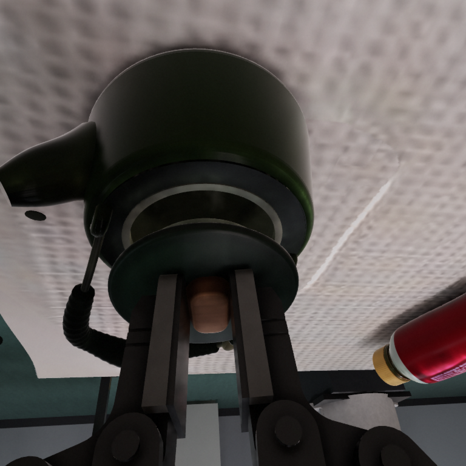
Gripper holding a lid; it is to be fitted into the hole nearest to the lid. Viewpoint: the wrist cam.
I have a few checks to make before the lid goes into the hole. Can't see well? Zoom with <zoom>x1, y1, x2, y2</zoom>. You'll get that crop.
<zoom>100, 70, 390, 360</zoom>
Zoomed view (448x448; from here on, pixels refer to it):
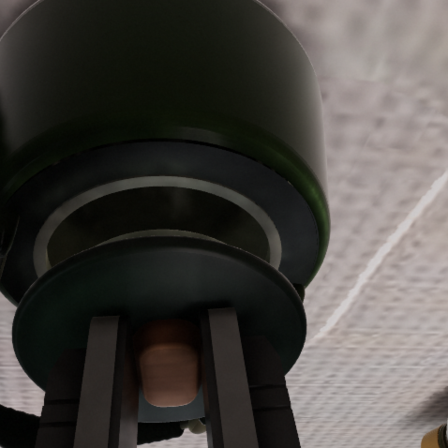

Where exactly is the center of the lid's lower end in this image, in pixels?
[162, 303]

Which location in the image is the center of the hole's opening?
[160, 268]

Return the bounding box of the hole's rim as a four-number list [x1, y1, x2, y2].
[45, 186, 270, 326]

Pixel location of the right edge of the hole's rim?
[270, 264]

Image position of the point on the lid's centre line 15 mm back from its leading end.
[163, 358]

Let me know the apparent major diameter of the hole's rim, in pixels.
226 px

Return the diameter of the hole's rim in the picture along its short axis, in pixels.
139 px

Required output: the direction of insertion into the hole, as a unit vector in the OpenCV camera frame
[-0.08, -0.77, 0.63]

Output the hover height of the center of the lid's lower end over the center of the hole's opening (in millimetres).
11 mm

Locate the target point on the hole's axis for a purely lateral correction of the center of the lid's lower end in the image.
[161, 304]

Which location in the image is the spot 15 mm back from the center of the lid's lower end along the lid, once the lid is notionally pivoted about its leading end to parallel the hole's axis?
[164, 362]

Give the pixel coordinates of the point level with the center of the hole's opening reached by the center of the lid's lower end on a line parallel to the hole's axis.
[161, 267]

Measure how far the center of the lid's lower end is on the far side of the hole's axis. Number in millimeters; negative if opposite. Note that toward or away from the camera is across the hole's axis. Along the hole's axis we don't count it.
0

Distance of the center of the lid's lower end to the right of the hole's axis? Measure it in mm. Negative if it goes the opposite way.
0

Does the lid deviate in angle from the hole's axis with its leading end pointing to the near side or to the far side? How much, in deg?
far side, 6.9°

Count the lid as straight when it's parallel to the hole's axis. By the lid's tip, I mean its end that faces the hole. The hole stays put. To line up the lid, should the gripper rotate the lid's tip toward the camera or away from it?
Rotate the tip 6.9° toward the camera.

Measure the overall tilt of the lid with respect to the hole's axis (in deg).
6.9°
